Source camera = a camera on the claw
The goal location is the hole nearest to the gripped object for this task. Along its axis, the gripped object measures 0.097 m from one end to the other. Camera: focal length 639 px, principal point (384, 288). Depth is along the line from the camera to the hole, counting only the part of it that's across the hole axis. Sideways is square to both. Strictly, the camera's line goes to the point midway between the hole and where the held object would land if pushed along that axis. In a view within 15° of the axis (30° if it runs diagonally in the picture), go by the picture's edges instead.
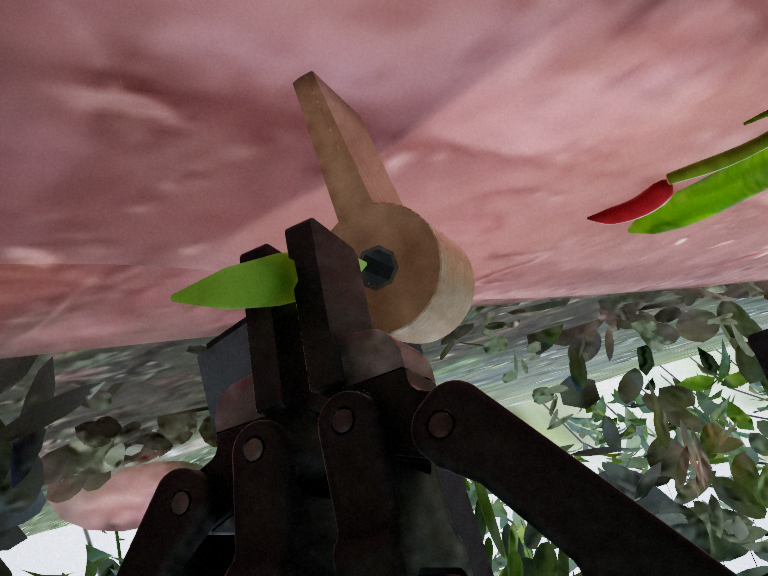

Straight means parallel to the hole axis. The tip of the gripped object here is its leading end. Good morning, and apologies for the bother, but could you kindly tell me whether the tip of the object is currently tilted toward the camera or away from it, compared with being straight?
Away
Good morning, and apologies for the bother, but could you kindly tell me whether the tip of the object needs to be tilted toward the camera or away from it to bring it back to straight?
Toward
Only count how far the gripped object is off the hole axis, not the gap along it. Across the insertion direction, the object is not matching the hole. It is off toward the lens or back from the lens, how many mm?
Toward the lens, 2 mm.
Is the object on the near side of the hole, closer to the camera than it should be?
Yes
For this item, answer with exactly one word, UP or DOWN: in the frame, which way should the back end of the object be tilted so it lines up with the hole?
UP
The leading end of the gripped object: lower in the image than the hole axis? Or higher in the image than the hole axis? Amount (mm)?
0 mm
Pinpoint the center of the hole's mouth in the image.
(376, 267)
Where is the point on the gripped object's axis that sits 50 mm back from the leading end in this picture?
(296, 276)
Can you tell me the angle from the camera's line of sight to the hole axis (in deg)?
25 deg
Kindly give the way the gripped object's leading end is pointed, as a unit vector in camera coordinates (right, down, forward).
[0.29, -0.10, 0.95]
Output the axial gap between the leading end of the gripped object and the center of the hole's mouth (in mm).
12 mm
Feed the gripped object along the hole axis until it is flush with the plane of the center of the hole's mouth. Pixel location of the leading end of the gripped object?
(380, 270)
